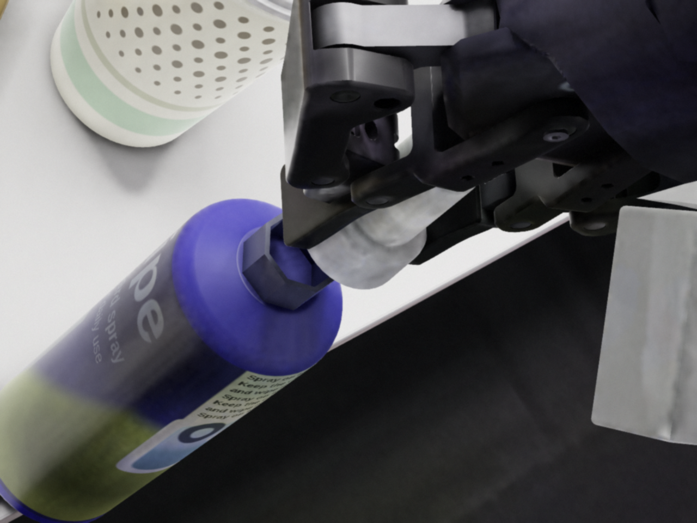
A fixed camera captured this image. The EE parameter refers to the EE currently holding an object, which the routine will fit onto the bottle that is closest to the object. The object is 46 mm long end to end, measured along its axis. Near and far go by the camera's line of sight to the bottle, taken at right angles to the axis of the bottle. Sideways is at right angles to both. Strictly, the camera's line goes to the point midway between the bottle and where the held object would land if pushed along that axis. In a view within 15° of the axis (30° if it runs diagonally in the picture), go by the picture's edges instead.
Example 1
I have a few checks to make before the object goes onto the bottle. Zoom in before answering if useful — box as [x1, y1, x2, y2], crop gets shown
[190, 100, 440, 350]
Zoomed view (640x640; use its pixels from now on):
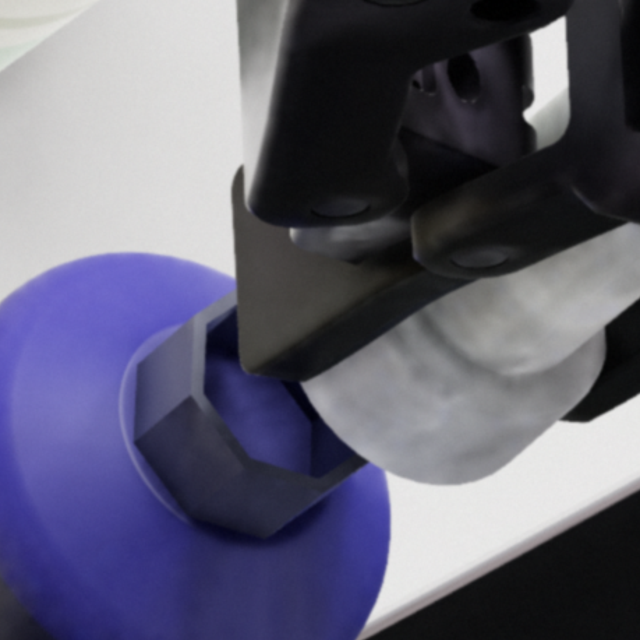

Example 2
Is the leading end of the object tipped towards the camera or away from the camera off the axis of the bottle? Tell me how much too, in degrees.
away, 0.6°

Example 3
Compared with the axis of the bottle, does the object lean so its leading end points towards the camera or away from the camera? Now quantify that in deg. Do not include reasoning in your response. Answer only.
away, 0.6°

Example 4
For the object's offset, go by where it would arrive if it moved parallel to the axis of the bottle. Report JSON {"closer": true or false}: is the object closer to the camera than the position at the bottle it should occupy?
{"closer": false}

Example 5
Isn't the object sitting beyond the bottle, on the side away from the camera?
Yes

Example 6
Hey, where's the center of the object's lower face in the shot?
(410, 352)

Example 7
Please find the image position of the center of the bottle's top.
(287, 384)

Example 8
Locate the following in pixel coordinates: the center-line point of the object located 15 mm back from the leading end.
(489, 287)

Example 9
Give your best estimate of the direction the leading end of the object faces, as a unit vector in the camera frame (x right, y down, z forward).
[-0.51, 0.41, 0.76]

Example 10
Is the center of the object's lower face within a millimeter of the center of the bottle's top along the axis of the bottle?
no

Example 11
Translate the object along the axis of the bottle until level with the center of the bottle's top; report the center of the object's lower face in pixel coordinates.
(334, 413)

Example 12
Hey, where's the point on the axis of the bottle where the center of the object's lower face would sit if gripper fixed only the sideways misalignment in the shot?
(363, 322)
